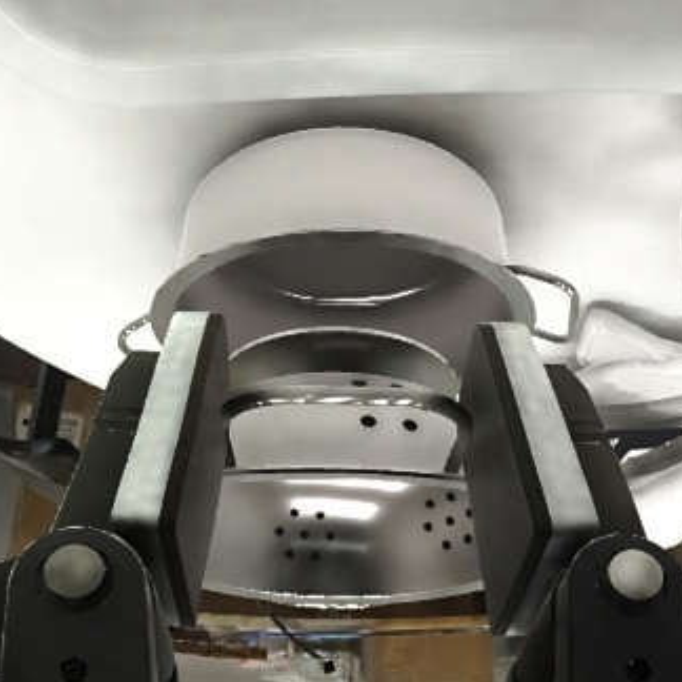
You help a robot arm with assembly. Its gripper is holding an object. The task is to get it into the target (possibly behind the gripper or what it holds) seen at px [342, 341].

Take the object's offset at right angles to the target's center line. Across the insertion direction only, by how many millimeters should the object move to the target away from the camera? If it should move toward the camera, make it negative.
+10.5 mm

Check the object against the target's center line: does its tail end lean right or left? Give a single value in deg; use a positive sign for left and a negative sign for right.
0

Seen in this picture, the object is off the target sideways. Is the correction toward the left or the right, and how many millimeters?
Toward the right, 1.2 mm

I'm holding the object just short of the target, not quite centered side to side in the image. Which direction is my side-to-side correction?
Rightward.

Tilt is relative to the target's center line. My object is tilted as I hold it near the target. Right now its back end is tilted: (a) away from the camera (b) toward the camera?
b

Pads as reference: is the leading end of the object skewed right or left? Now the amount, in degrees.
0 deg

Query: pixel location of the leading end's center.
(337, 393)

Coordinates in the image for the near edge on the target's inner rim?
(343, 244)

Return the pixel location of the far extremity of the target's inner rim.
(341, 402)

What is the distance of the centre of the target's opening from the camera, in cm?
18.0 cm

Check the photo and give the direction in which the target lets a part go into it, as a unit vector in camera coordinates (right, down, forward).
[0.02, -0.82, 0.57]

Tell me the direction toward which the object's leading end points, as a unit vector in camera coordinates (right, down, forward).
[0.02, -0.74, 0.67]

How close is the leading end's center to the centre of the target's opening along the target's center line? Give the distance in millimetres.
18.7 mm

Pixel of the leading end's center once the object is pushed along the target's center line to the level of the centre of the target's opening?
(337, 322)

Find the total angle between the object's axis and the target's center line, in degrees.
7
